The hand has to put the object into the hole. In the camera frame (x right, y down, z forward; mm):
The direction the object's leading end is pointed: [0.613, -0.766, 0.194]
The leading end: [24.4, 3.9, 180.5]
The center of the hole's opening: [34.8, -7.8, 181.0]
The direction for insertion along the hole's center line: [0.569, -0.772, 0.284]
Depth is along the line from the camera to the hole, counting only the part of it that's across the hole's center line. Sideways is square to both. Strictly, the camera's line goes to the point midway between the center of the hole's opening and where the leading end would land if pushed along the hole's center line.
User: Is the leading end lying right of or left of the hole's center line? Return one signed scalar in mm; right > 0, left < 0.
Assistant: -1.9

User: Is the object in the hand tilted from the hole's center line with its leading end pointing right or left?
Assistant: right

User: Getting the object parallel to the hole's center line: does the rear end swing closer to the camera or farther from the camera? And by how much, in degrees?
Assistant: closer, 5°

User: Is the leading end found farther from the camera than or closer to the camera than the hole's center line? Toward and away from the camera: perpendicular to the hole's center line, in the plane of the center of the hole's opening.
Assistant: farther
